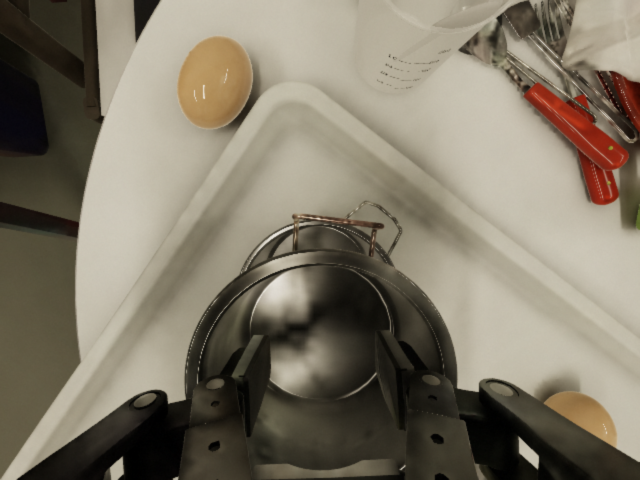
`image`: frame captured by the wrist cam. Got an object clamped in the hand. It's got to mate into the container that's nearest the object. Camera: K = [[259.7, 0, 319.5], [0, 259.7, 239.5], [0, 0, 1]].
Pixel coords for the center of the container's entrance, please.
(319, 303)
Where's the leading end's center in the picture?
(320, 332)
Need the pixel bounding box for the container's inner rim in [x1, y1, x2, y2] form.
[240, 226, 395, 377]
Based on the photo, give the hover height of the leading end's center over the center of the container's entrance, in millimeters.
9.3
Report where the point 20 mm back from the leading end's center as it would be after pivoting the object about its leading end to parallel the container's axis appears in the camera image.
(321, 351)
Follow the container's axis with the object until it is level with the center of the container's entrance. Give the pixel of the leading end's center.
(319, 325)
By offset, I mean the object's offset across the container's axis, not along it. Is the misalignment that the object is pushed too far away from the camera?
Yes
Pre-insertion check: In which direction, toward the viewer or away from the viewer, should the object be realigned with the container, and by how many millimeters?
Toward the viewer, 12.7 mm
